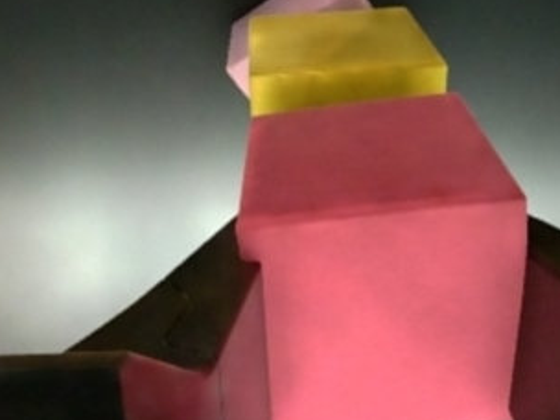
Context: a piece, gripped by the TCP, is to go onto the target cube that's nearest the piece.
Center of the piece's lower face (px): (361, 195)
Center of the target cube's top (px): (349, 156)
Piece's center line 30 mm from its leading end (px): (384, 308)
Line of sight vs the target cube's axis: 30 degrees
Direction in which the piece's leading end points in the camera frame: [0.00, -0.36, 0.93]
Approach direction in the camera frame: [-0.05, -0.40, 0.92]
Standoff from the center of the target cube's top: 6.3 mm
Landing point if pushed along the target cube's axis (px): (356, 176)
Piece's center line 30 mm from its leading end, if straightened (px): (393, 314)
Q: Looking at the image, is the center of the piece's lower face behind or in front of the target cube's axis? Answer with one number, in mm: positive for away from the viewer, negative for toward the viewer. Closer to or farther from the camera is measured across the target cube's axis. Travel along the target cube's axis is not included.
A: 4.5
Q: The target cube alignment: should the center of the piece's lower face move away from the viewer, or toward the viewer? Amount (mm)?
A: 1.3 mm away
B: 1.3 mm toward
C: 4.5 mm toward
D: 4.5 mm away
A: C
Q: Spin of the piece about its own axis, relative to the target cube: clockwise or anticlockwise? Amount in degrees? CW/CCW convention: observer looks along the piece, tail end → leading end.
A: Anticlockwise, 4 degrees
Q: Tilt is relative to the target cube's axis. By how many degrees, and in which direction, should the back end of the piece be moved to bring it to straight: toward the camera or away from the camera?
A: 3°, away from the camera
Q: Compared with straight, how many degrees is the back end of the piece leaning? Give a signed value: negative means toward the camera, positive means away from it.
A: -3°
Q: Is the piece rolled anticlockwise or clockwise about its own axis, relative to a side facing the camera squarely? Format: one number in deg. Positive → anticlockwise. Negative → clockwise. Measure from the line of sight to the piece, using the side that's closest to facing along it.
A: -6
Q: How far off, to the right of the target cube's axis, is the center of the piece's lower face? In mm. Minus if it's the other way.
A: 0.2
